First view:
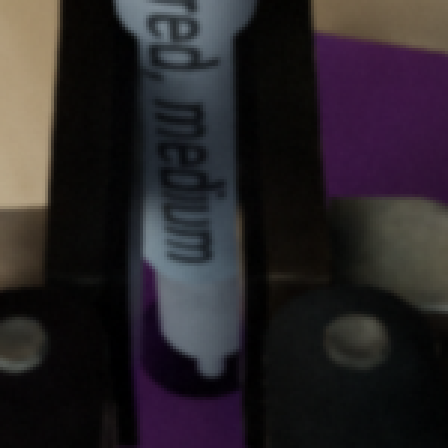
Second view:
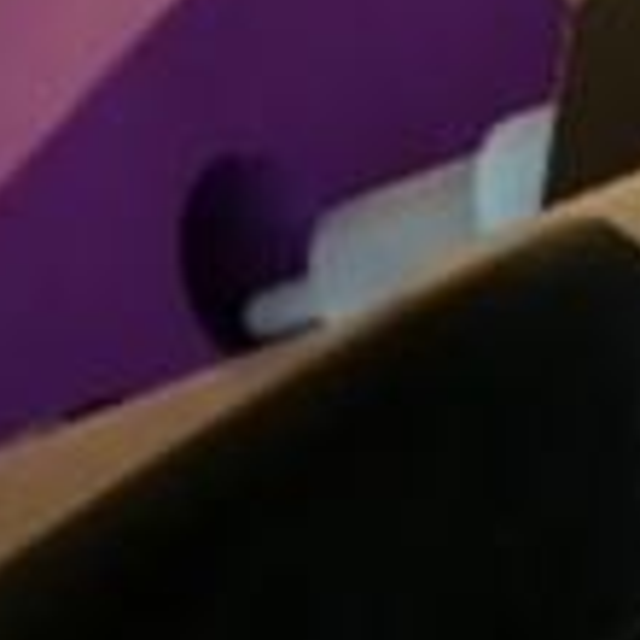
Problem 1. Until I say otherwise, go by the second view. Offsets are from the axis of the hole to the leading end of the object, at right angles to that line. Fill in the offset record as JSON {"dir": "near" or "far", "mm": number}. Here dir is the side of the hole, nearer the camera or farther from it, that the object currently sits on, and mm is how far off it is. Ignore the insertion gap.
{"dir": "near", "mm": 2.4}

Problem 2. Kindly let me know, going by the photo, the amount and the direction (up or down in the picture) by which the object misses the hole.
Down, 3.3 mm

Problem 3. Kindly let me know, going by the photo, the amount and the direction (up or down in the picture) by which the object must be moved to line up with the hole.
Up, 3.3 mm

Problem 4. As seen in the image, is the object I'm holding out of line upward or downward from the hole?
downward

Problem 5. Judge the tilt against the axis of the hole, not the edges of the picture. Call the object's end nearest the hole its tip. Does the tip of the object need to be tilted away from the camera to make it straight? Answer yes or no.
yes
